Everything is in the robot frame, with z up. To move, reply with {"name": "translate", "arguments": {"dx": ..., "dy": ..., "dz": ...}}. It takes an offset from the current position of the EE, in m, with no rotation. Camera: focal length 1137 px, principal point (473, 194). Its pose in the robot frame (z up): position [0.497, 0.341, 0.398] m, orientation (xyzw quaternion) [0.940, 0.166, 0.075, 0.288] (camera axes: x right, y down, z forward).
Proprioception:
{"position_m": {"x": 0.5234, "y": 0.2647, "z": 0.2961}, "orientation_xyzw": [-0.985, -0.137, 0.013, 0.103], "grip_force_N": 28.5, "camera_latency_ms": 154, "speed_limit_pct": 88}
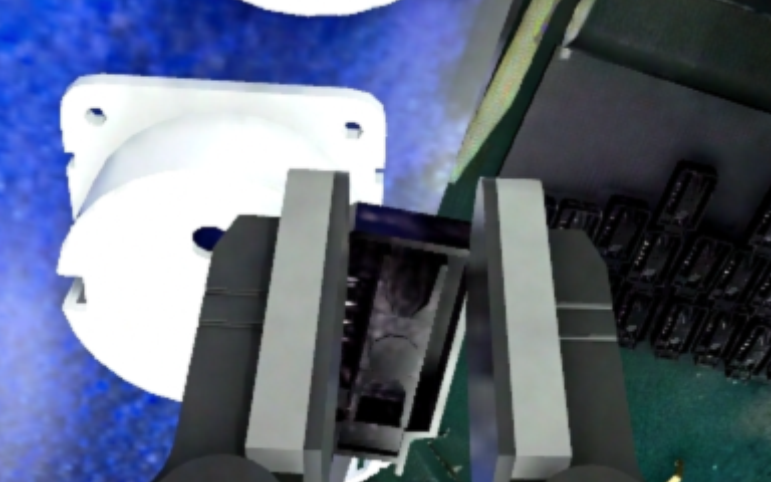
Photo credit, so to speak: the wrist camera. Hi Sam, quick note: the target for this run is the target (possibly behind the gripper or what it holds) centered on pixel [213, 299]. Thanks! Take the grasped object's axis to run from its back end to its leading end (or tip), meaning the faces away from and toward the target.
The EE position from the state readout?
{"x": 0.5234, "y": 0.2647, "z": 0.2961}
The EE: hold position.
{"name": "translate", "arguments": {"dx": 0.0000, "dy": 0.0000, "dz": 0.0000}}
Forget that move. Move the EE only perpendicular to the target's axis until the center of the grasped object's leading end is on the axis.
{"name": "translate", "arguments": {"dx": -0.0217, "dy": -0.0099, "dz": 0.0000}}
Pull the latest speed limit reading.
88%
